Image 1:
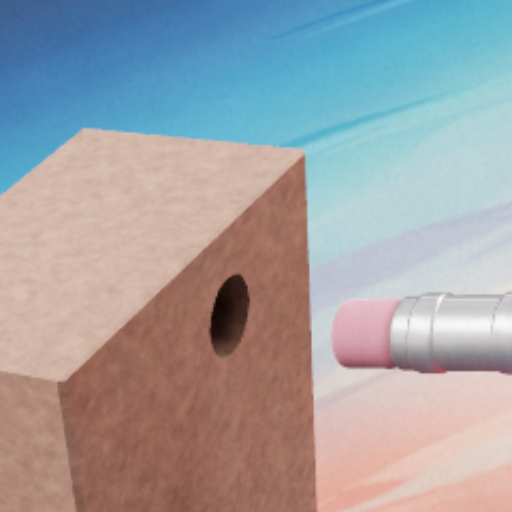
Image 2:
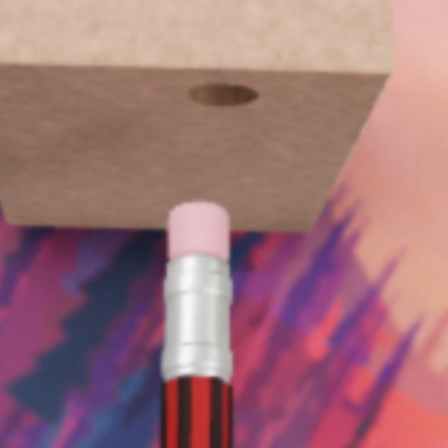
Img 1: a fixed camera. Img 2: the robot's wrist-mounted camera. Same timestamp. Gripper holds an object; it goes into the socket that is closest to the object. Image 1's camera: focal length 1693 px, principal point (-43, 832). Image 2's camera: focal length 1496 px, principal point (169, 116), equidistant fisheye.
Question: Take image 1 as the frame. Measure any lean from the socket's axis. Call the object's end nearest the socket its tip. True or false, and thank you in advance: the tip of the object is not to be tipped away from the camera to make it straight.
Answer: True
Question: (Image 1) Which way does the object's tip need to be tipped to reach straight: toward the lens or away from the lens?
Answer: Toward the lens, by 5°.
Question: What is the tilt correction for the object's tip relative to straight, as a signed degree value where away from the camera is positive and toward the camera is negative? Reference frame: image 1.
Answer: -5°
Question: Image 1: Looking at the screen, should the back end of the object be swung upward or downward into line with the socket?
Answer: downward
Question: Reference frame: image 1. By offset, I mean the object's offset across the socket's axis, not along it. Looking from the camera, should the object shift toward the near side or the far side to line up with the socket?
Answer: Far side
